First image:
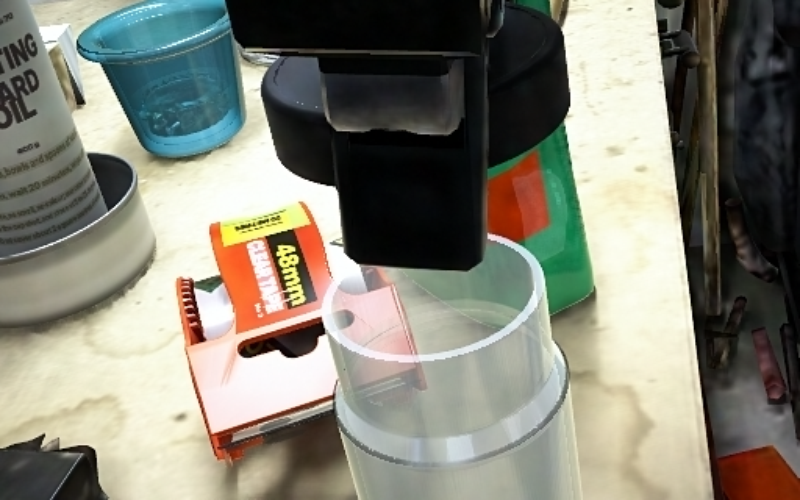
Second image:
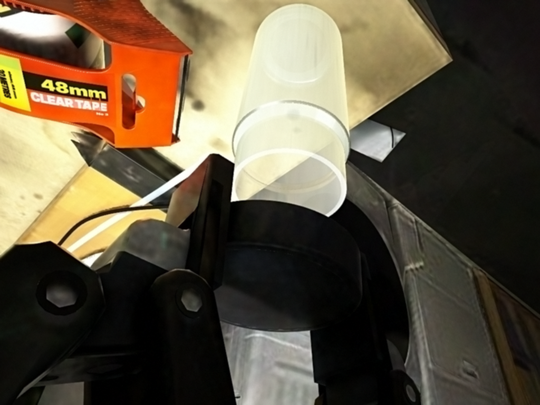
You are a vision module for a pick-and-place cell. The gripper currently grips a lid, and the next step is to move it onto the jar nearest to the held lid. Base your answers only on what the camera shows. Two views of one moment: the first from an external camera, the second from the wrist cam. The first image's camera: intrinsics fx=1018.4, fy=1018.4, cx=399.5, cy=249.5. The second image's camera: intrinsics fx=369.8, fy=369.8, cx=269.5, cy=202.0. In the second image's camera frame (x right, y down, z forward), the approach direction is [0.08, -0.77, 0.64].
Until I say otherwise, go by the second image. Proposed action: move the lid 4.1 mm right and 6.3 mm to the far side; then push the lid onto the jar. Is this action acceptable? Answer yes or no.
Yes. It's already straight, so go ahead.
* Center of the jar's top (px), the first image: (431, 290)
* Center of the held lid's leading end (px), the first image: (421, 118)
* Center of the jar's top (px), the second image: (287, 191)
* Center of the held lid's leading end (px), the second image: (268, 257)
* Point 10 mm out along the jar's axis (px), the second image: (285, 214)
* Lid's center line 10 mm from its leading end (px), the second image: (265, 288)
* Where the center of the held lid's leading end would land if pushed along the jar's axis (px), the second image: (276, 178)
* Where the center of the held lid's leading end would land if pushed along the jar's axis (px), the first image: (447, 267)

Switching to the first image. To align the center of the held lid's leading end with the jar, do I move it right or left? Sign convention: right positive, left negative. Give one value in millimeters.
-3.7

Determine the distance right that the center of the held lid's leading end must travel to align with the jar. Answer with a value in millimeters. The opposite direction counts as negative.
-3.7
